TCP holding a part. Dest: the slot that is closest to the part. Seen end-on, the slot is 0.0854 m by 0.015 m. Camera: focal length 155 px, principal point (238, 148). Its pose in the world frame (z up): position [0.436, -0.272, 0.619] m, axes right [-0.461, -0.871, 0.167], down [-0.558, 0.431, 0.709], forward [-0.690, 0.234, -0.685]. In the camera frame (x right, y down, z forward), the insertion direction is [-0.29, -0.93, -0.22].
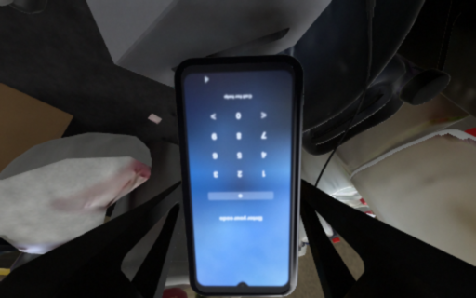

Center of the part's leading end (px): (237, 58)
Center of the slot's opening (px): (229, 52)
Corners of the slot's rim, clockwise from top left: (169, 68), (291, 26), (284, 37), (177, 74)
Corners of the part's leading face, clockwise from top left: (183, 56), (293, 52), (288, 59), (188, 63)
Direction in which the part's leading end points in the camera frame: [-0.03, -0.99, -0.13]
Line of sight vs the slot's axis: 71°
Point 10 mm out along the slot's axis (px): (233, 67)
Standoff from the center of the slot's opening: 10 mm
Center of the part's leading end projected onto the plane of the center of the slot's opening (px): (233, 41)
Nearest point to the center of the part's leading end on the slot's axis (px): (233, 66)
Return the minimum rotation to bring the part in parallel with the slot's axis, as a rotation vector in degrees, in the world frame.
[7, -7, 13]
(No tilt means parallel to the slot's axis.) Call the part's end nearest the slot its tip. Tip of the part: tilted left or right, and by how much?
Right by 15°
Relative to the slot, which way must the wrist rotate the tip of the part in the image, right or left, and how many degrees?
Left, 15 degrees
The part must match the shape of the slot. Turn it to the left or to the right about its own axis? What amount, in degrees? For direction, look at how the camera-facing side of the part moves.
Right, 1°
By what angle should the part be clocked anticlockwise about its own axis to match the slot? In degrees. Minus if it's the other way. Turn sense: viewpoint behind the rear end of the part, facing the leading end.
-1
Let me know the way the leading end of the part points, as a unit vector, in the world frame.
[0.66, -0.44, -0.62]
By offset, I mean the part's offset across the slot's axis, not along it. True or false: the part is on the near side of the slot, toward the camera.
True
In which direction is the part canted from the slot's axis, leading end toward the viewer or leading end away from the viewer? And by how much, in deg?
Away, 7°
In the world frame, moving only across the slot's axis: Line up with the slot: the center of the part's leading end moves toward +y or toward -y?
+y
